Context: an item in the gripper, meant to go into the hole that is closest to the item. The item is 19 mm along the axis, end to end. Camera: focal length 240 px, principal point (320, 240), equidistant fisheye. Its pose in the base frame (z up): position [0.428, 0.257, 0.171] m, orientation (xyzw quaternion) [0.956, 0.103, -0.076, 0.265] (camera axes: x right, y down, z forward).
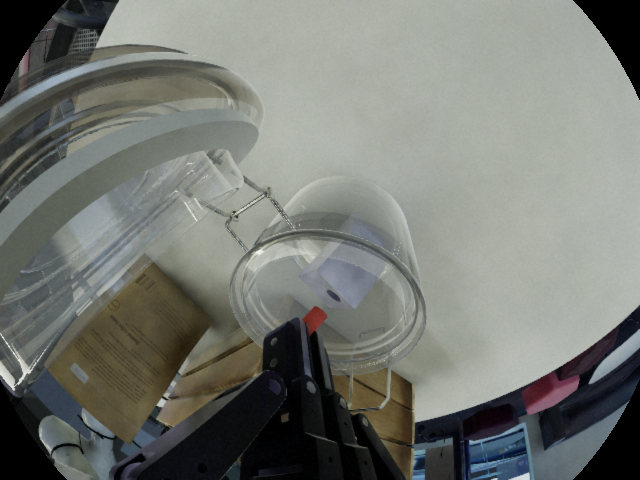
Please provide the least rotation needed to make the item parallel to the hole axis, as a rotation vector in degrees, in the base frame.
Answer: [0, 0, 0]
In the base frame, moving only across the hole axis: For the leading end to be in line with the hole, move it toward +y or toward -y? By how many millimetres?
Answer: 2.4 mm +y
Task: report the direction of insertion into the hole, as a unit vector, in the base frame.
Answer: [0.42, 0.42, -0.81]
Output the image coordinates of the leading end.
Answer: (321, 311)
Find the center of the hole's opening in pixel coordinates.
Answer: (333, 295)
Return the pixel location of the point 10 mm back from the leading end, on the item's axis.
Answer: (309, 324)
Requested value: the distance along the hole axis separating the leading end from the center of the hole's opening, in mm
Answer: 10.5
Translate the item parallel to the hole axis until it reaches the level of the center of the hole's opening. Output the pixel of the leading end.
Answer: (333, 297)
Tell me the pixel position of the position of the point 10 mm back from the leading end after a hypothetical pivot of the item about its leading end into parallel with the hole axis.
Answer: (309, 324)
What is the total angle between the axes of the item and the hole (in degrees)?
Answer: 0
